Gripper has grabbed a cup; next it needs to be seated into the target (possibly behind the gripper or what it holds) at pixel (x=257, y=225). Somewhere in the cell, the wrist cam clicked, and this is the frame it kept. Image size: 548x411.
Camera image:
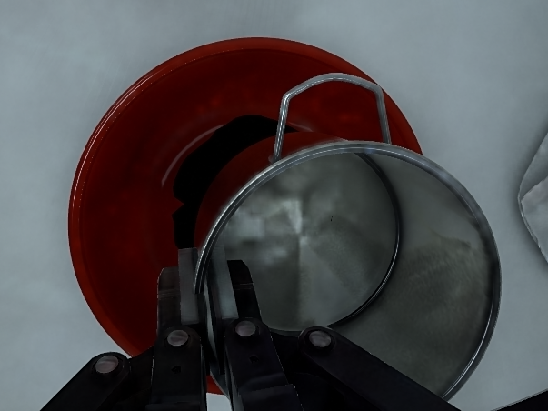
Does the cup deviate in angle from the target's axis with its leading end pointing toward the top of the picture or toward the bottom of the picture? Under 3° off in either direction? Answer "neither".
neither
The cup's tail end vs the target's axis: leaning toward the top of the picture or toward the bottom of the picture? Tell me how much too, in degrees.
1° up
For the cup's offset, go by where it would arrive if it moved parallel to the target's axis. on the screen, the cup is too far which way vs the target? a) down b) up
a
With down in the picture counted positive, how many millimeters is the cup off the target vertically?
2.5 mm
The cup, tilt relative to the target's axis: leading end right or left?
right
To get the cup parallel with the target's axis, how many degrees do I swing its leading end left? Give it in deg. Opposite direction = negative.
+2
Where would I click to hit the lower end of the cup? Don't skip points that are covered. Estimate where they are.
(299, 236)
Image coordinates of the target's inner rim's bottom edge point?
(255, 387)
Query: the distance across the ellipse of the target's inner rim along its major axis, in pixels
347
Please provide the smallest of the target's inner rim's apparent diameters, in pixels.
330
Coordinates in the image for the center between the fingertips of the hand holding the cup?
(202, 268)
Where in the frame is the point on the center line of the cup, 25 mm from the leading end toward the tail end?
(315, 255)
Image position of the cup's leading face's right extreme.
(401, 233)
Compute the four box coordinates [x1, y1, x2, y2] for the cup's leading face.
[195, 132, 400, 335]
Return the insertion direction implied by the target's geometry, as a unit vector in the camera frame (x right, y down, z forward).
[-0.12, -0.14, 0.98]
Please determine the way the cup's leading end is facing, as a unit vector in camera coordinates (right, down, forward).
[-0.09, -0.13, 0.99]
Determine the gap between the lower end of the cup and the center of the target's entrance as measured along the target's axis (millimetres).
10.7
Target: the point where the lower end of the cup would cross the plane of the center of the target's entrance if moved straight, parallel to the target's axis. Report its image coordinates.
(293, 229)
